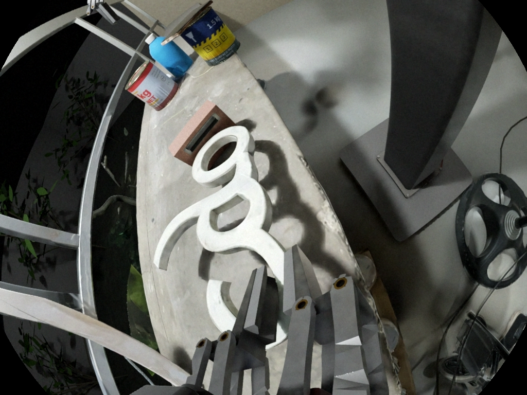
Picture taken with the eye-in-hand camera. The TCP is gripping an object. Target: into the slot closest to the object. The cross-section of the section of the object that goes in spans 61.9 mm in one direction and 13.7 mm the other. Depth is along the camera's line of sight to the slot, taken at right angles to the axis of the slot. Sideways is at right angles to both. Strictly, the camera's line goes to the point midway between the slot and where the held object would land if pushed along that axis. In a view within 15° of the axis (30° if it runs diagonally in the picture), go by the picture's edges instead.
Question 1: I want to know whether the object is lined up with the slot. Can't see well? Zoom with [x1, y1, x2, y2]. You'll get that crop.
[150, 100, 390, 340]
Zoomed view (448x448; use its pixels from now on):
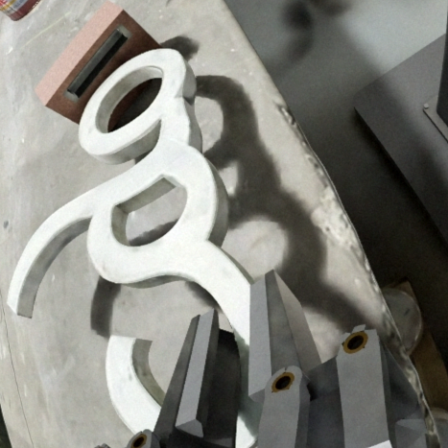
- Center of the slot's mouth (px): [97, 63]
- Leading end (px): [123, 73]
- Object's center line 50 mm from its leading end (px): [131, 110]
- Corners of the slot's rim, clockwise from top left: [117, 28], [128, 38], [78, 98], [66, 90]
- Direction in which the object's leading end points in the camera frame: [-0.28, -0.74, 0.61]
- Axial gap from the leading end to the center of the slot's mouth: 9 mm
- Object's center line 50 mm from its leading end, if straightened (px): [155, 101]
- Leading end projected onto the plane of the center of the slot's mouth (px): [118, 68]
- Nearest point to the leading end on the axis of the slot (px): [101, 68]
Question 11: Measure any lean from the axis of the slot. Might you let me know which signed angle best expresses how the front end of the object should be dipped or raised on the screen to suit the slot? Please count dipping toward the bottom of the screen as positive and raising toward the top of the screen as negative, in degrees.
+19.0°
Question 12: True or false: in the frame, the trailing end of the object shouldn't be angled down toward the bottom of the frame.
True
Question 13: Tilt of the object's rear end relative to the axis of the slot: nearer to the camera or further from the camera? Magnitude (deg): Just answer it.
Nearer, 9.9°
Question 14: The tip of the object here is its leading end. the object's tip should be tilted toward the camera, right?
yes
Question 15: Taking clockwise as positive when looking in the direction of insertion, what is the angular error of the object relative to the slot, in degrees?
1.9°
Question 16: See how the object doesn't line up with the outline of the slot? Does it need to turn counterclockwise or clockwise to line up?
counterclockwise
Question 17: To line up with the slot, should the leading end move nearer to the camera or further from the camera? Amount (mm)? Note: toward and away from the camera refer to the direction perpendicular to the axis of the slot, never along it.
Nearer, 19 mm
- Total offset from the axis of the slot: 21 mm
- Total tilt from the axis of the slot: 21.4°
